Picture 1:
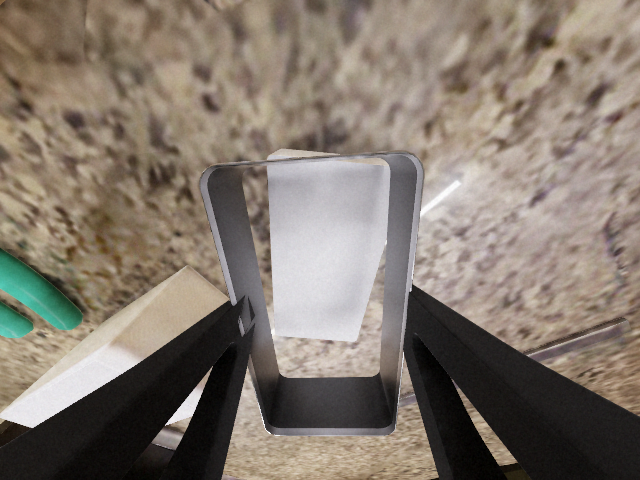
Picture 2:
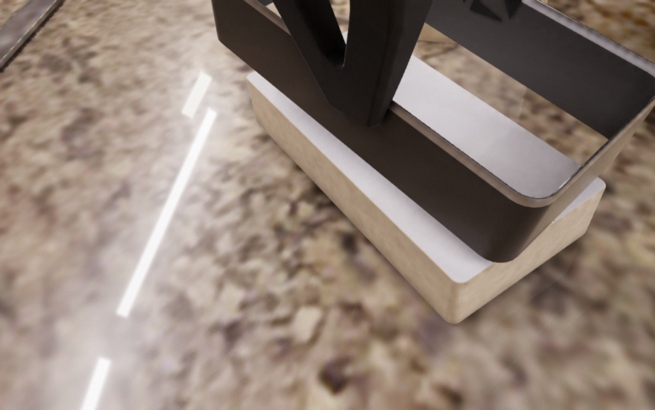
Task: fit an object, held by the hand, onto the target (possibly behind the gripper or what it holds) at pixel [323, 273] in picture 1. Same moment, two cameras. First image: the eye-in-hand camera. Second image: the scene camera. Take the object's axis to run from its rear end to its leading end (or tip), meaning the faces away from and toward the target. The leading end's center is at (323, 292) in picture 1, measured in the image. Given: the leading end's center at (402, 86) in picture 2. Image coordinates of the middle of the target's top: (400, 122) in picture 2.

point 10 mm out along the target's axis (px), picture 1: (323, 288)
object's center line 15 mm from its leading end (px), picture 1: (322, 318)
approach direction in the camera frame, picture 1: [0.03, -0.50, 0.86]
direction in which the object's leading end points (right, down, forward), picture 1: [0.03, -0.35, 0.93]
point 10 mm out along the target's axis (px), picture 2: (401, 93)
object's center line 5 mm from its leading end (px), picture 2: (405, 72)
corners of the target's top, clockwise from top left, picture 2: (242, 75), (366, 22), (613, 185), (458, 289)
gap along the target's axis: 12.4 mm
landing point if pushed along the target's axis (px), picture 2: (401, 122)
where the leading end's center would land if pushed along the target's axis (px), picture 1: (323, 273)

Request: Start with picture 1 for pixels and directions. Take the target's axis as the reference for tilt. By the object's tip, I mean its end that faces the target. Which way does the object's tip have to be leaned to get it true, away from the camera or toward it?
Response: Toward

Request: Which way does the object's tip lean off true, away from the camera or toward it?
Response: Away

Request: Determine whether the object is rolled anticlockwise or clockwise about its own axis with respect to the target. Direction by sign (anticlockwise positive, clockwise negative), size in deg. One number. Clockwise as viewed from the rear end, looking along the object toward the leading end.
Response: 9

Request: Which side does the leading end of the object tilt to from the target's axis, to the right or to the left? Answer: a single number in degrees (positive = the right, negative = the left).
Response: 0

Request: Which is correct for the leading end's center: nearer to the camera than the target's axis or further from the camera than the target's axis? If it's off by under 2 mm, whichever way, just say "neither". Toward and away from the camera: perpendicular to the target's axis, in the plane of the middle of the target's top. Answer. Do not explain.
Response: neither

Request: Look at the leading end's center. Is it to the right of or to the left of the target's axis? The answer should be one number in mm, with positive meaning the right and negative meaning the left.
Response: -0.1

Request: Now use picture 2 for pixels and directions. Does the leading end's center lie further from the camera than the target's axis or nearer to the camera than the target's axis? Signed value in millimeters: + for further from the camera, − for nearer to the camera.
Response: -0.1

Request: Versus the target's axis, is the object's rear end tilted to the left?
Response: no

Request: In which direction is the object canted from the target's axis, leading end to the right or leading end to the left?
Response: left
